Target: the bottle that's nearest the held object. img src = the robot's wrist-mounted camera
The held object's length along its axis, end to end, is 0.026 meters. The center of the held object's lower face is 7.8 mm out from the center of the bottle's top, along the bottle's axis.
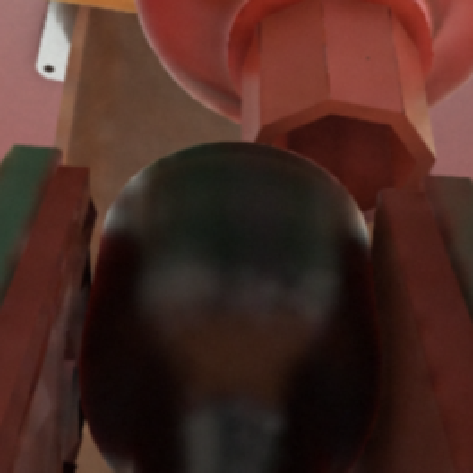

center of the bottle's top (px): [338, 168]
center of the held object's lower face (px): [235, 249]
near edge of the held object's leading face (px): [227, 137]
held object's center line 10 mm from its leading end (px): [231, 348]
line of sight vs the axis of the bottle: 47.5°
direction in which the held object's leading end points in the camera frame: [0.02, -0.51, 0.86]
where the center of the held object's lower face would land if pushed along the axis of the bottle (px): [235, 168]

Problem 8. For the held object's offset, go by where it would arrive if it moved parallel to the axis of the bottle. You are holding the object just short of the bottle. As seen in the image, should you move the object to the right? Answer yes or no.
Yes

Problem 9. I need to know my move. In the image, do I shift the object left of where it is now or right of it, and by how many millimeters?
Right of it, 7.8 mm

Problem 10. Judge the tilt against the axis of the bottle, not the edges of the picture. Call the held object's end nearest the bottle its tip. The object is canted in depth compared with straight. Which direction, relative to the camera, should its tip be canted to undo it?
Toward the camera

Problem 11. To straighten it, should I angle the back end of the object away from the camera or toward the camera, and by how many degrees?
Away from the camera, 12.3 degrees
